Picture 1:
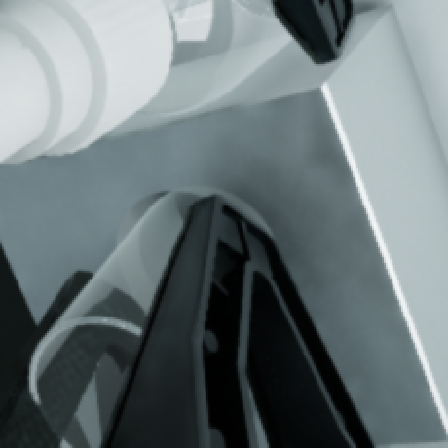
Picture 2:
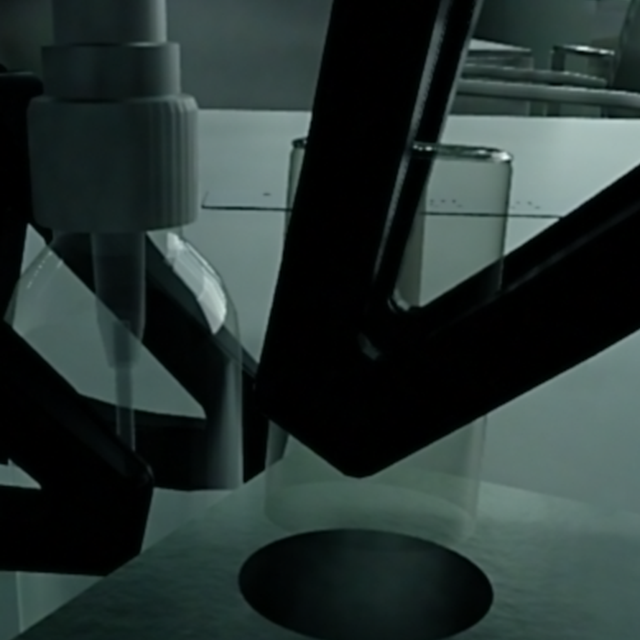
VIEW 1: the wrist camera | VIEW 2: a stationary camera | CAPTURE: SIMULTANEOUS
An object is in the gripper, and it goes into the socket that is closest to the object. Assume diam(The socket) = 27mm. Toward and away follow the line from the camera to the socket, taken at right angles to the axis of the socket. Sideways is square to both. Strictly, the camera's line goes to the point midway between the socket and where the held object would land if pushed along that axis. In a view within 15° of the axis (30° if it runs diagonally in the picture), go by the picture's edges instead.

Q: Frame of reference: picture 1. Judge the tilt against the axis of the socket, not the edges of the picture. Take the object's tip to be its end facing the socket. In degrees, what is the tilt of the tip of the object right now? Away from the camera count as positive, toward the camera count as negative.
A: +5°

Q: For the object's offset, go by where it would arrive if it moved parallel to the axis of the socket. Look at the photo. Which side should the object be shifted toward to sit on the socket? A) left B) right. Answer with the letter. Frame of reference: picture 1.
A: A

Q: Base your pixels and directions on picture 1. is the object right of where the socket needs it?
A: yes

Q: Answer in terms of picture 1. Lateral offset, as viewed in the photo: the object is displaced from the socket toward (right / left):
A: Right

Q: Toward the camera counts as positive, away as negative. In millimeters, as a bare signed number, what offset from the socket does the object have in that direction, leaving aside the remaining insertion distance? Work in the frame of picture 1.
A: 7.7

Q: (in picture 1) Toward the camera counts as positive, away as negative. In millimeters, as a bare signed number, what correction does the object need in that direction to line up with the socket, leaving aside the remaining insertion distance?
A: -7.7

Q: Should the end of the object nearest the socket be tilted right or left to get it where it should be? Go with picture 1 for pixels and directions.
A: right
